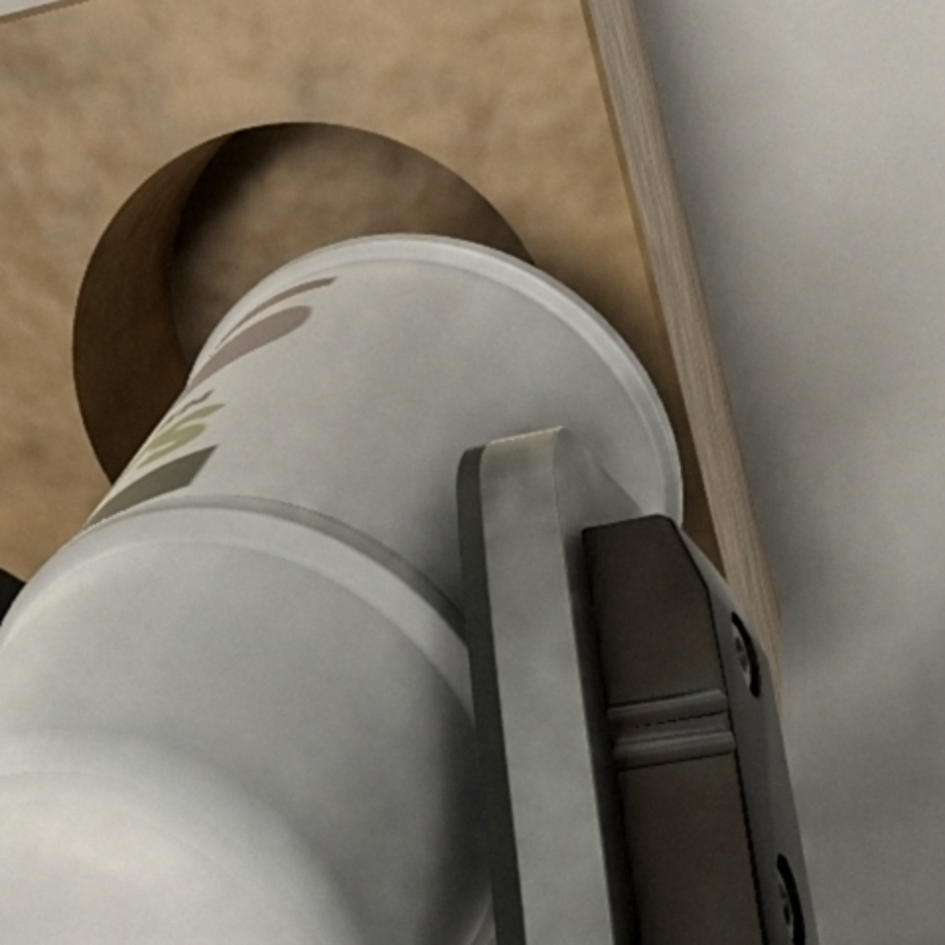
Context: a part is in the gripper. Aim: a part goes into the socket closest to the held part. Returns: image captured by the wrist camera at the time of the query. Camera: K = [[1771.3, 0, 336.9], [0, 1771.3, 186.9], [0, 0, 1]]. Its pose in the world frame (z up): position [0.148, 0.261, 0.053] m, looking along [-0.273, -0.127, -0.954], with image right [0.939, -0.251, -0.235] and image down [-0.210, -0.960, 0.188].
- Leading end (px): x=424, y=477
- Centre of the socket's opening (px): x=311, y=374
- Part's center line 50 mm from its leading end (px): x=230, y=793
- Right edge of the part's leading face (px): x=683, y=506
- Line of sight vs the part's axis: 28°
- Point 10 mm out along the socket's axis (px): x=284, y=405
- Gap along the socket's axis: 12.7 mm
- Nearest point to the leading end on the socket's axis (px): x=276, y=414
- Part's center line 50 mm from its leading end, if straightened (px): x=274, y=753
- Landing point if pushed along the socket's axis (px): x=449, y=432
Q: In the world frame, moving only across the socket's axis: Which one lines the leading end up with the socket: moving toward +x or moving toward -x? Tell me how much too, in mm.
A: -x, 12.0 mm
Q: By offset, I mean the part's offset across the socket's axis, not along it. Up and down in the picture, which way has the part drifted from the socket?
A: Down
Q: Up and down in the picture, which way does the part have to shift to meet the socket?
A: Up
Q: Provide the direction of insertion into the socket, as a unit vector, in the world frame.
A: [0.00, 0.00, -1.00]
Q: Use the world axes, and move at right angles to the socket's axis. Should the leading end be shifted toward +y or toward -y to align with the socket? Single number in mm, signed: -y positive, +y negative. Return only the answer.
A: -8.2
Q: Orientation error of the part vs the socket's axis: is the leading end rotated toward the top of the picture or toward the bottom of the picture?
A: Up
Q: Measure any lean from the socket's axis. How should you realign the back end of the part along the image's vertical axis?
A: Tilt it up
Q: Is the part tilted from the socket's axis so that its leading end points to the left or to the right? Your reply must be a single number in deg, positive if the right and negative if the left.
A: 3
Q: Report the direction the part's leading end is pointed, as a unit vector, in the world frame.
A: [0.07, 0.05, -1.00]
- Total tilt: 5°
